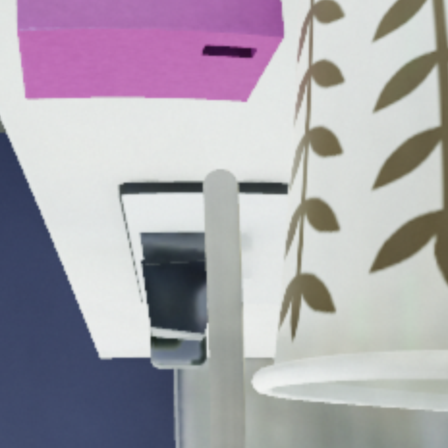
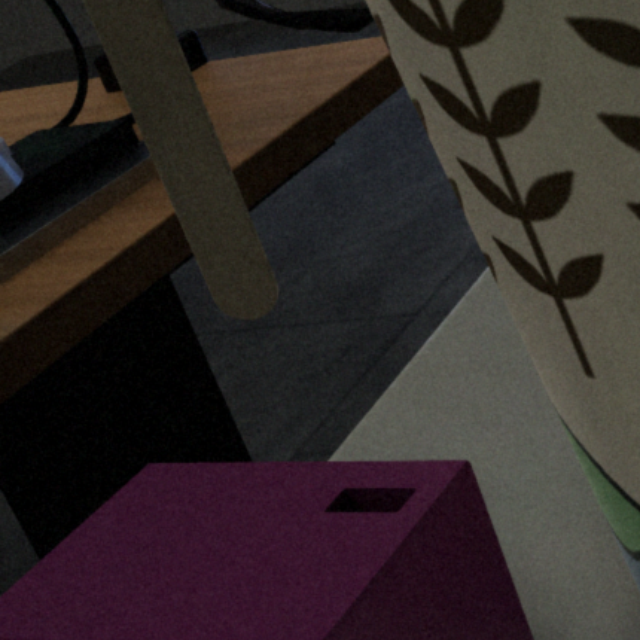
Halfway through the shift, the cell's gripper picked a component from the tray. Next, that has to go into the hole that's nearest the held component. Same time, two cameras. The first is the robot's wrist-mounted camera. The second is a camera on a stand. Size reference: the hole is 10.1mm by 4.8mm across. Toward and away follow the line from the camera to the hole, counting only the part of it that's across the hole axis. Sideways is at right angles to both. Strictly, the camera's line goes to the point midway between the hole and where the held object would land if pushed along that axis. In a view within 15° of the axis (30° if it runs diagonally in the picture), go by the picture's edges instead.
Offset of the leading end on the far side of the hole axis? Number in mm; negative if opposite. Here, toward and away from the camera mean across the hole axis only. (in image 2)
-0.1
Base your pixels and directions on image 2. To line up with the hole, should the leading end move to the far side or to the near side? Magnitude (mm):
0.1 mm to the far side
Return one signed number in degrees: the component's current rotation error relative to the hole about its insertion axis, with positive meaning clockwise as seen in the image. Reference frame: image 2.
-26
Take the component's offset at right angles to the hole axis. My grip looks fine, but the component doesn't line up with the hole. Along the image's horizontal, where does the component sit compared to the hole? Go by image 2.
To the left of it.
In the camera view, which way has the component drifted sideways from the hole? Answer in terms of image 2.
To the left
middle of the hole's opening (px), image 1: (229, 51)
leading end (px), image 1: (219, 169)
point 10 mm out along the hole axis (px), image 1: (232, 95)
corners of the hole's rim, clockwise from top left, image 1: (204, 44), (258, 48), (252, 58), (200, 55)
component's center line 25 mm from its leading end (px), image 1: (224, 292)
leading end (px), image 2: (256, 316)
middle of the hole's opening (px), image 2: (370, 500)
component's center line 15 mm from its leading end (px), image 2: (201, 186)
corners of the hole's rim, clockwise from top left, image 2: (344, 488), (417, 488), (397, 512), (322, 512)
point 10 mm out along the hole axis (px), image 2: (340, 427)
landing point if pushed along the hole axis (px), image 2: (339, 513)
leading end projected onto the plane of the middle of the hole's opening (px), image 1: (212, 56)
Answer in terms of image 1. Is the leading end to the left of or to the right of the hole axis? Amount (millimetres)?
3.2 mm left
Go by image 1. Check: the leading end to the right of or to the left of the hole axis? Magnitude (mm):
3.2 mm left
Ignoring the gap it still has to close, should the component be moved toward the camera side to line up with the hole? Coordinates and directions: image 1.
Yes
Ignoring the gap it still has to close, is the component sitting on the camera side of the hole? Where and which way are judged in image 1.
No
